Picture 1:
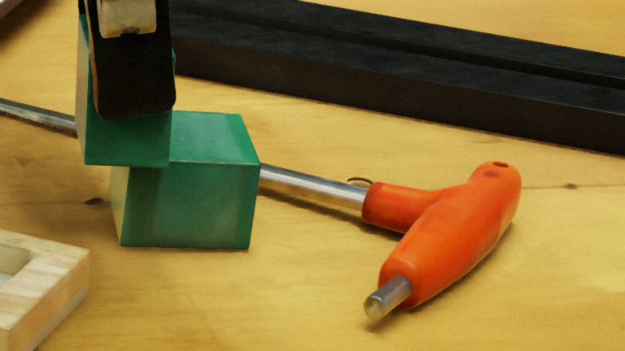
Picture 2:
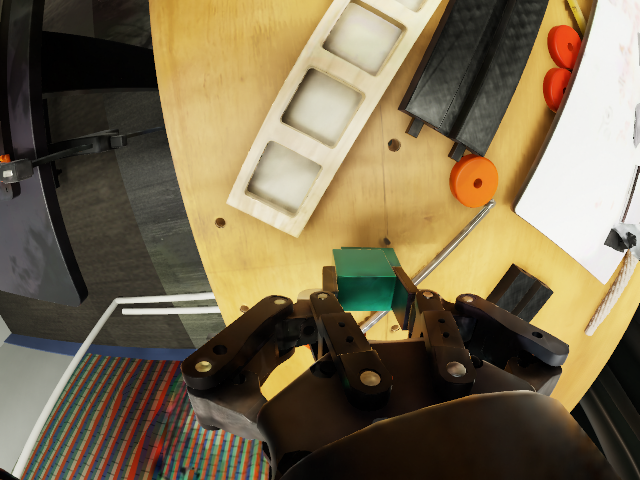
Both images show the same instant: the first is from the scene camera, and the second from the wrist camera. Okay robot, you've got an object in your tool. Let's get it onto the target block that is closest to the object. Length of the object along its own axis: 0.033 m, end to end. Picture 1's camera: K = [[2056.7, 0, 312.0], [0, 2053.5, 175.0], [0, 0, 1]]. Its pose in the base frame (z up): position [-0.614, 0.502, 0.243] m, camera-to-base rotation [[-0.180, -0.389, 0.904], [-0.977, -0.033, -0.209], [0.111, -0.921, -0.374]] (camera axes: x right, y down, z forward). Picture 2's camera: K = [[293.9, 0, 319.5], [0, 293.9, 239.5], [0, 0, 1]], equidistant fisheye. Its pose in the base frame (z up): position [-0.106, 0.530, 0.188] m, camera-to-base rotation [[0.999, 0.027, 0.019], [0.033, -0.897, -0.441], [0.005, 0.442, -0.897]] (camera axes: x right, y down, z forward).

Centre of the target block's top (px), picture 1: (188, 134)
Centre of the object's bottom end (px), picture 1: (120, 145)
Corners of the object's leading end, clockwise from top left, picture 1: (73, 123), (154, 126), (168, 169), (83, 165)
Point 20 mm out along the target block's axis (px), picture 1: (194, 69)
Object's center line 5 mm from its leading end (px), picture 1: (122, 129)
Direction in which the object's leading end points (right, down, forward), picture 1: [-0.12, 0.92, 0.37]
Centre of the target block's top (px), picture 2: (370, 291)
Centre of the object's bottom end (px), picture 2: (356, 264)
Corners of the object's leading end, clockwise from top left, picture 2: (332, 248), (382, 249), (378, 280), (330, 279)
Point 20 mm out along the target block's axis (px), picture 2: (375, 309)
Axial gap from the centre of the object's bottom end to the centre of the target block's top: 0.4 mm
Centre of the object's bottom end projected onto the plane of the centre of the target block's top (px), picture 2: (356, 264)
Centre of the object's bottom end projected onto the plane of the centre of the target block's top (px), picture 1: (120, 147)

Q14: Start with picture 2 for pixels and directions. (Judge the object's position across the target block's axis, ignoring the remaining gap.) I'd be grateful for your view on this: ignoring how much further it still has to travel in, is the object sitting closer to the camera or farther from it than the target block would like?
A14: closer

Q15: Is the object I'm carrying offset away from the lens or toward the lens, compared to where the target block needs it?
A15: It's offset toward the lens.

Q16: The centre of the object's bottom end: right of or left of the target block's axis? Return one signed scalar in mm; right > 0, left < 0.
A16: -5.3

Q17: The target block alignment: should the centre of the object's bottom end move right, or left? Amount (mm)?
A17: Right, 5.3 mm
